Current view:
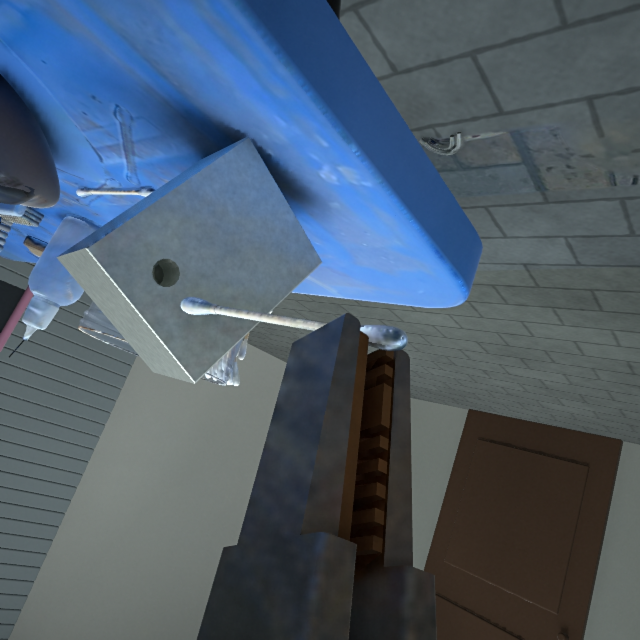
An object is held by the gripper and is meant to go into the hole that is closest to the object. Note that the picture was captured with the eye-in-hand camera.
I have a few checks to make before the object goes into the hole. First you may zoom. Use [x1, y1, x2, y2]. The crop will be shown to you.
[70, 220, 270, 420]
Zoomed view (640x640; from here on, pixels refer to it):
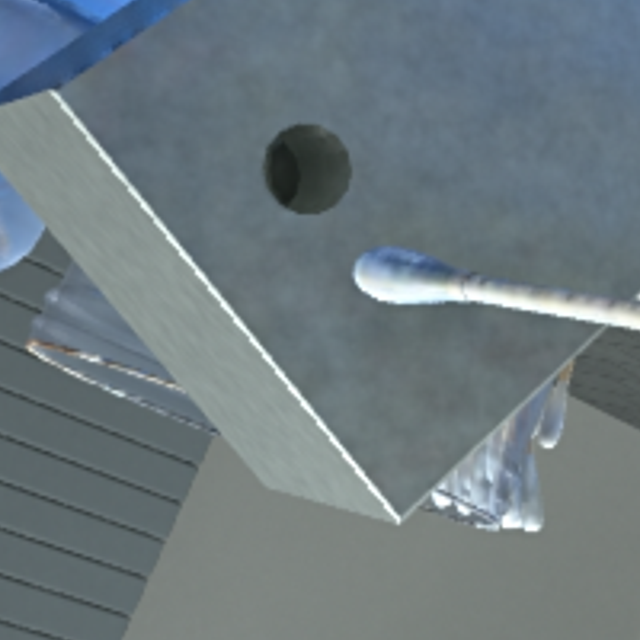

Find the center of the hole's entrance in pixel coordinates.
[308, 169]

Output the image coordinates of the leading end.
[365, 269]

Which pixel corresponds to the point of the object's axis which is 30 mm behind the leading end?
[599, 309]

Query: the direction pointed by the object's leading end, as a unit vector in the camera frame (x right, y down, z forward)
[-0.74, -0.12, 0.66]

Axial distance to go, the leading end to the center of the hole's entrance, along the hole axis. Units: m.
0.0250 m

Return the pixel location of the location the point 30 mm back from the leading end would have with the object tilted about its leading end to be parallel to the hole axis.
[543, 269]

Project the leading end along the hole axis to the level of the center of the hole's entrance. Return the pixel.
[257, 269]

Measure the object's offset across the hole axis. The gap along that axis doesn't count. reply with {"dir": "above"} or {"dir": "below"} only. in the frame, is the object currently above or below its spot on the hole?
{"dir": "below"}

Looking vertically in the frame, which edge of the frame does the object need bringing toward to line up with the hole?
The top edge

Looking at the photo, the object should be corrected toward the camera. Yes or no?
No

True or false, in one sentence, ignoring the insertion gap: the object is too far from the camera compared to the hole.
False, it is not too far from the camera.

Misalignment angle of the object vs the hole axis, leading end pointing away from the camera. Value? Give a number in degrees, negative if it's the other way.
-9.1

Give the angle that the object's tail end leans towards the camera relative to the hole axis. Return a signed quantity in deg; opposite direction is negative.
-9.1
